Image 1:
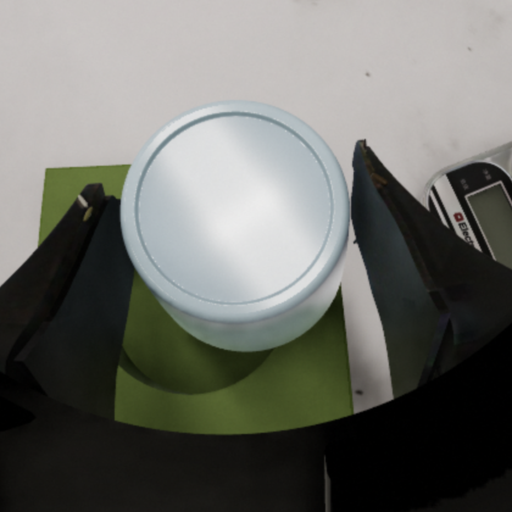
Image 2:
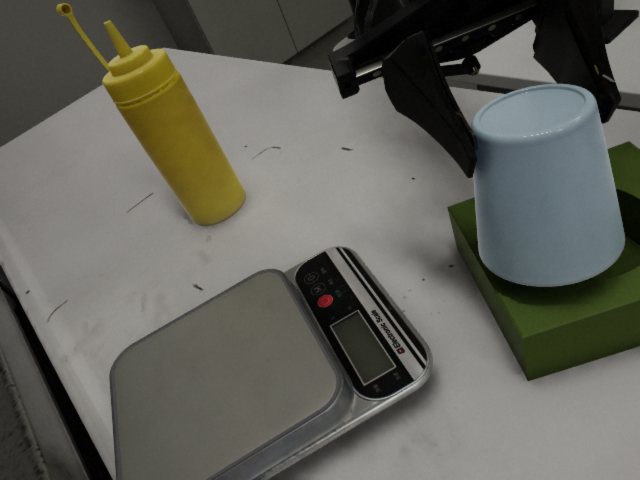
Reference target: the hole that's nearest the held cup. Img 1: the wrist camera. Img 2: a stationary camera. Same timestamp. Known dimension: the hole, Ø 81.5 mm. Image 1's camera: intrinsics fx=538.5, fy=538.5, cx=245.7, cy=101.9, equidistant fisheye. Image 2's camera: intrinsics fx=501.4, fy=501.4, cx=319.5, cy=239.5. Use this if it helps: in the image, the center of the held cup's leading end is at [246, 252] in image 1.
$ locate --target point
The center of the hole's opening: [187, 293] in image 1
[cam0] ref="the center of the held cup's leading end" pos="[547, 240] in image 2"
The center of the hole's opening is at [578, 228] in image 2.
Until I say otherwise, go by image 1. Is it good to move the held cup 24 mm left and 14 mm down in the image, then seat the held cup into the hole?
No. Swing the held cup's upper end 7° up in the image, pivoting on its lower end. Then make that move, and guide it straight in.
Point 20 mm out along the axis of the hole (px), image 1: [180, 283]
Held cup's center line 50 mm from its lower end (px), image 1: [239, 228]
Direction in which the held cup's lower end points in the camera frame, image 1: [0.04, 0.41, 0.91]
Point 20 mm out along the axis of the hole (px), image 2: [578, 203]
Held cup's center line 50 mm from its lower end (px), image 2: [537, 164]
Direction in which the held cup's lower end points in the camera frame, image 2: [0.34, 0.77, 0.53]
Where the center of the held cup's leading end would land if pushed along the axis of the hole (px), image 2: [548, 256]
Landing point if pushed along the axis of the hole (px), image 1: [247, 260]
